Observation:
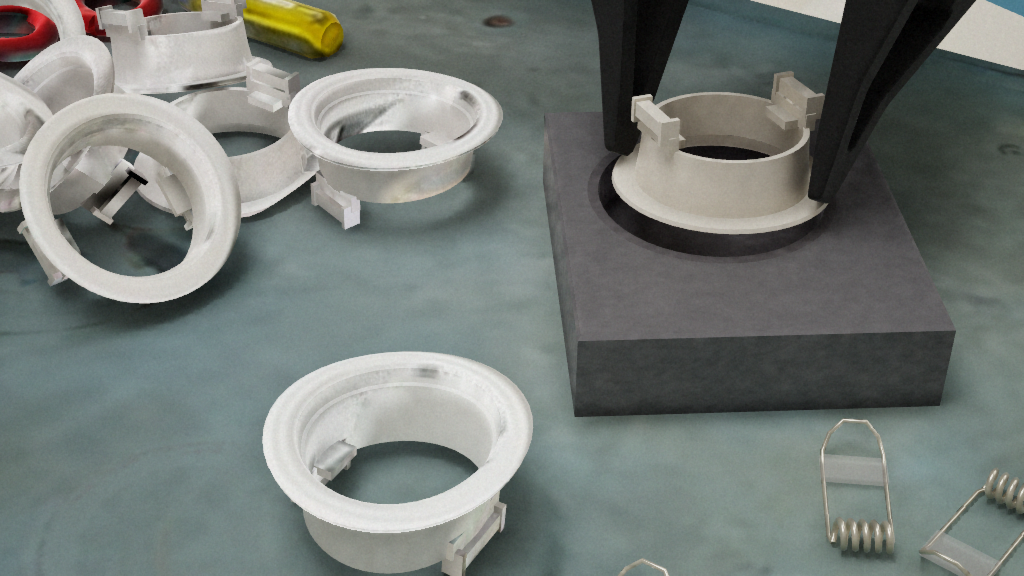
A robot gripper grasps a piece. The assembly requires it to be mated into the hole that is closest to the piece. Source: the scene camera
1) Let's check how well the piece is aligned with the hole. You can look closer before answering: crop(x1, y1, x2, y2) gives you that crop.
crop(420, 0, 890, 470)
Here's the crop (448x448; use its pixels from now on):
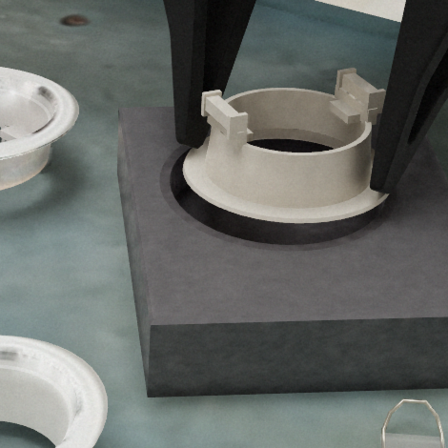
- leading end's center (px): (287, 175)
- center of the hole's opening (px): (277, 183)
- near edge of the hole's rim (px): (271, 244)
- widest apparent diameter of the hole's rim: 217 px
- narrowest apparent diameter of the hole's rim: 115 px
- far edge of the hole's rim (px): (282, 129)
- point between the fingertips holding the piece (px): (281, 168)
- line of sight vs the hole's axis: 58 degrees
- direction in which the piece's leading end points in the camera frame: [-0.01, 0.86, 0.52]
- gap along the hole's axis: 0.29 cm
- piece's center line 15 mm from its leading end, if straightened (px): (291, 131)
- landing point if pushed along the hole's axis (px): (286, 183)
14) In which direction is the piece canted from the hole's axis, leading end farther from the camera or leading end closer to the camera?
closer
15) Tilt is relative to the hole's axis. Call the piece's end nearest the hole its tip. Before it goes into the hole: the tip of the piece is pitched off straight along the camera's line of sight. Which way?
Toward the lens
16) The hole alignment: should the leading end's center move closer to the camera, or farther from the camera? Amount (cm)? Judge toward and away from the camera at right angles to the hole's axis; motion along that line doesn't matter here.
0.06 cm closer
